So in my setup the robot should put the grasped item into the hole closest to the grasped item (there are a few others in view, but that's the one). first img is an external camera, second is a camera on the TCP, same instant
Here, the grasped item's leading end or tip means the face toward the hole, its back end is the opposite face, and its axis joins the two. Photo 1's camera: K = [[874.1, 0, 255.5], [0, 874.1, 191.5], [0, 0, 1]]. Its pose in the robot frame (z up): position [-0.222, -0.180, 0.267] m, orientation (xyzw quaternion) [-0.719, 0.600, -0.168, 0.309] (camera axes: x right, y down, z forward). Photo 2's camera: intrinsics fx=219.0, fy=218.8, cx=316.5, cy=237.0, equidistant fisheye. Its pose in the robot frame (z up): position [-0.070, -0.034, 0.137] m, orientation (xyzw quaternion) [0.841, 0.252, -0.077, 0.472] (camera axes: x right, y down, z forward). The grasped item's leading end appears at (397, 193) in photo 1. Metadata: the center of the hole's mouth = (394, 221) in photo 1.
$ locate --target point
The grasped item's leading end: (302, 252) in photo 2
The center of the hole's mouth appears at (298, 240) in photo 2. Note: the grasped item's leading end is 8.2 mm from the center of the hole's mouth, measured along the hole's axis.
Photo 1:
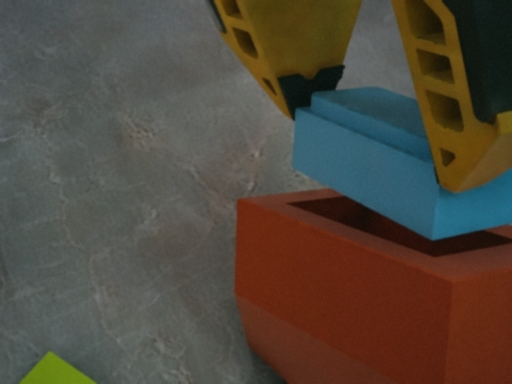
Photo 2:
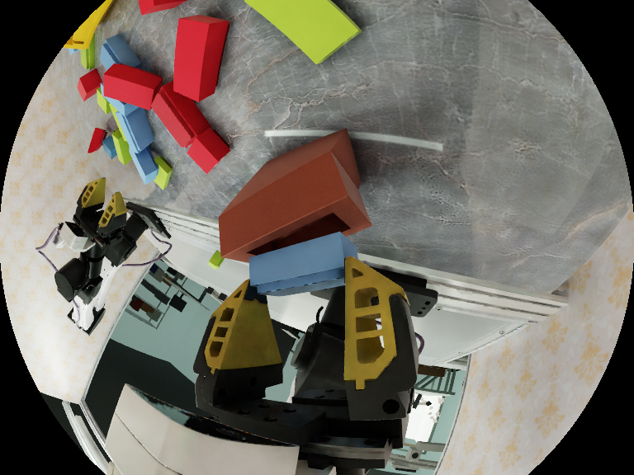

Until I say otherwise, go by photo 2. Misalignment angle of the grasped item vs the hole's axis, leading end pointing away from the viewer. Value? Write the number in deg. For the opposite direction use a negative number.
0
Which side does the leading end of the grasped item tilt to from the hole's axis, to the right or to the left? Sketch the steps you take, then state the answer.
Leading end at (302, 252)
20 mm back along its center line: (305, 282)
If it were straight, that would be at (309, 281)
The difference has a component of 4.0 px to the left
At about 1.62 px/mm, that's 4.0 / 1.62 = 2.5 mm
Its back end leans asin(2.5 / 20) = 7° that way, so its leading end points to the right
Answer: right
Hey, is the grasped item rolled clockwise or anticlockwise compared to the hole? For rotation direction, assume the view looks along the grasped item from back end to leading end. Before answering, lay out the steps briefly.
Across its leading end, its midline runs from (263, 262) to (349, 239)
Matched to the hole, that would run from (264, 262) to (348, 239)
So it's rolled about 2° clockwise
Answer: clockwise
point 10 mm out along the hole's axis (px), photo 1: (397, 187)
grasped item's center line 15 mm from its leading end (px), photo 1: (403, 143)
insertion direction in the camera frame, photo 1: [-0.04, 0.98, 0.22]
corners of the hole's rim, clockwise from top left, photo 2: (246, 252), (332, 212), (351, 228), (275, 260)
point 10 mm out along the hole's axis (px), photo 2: (301, 254)
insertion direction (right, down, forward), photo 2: [-0.24, -0.90, 0.36]
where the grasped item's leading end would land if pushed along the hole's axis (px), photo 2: (299, 240)
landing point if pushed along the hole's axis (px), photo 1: (395, 220)
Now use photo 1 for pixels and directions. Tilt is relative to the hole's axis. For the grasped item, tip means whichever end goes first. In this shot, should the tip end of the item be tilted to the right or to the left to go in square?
It should be tilted to the right.
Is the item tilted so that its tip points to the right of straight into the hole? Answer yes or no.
no
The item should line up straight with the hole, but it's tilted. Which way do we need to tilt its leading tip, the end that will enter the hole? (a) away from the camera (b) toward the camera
b
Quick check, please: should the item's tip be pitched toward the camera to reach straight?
Yes
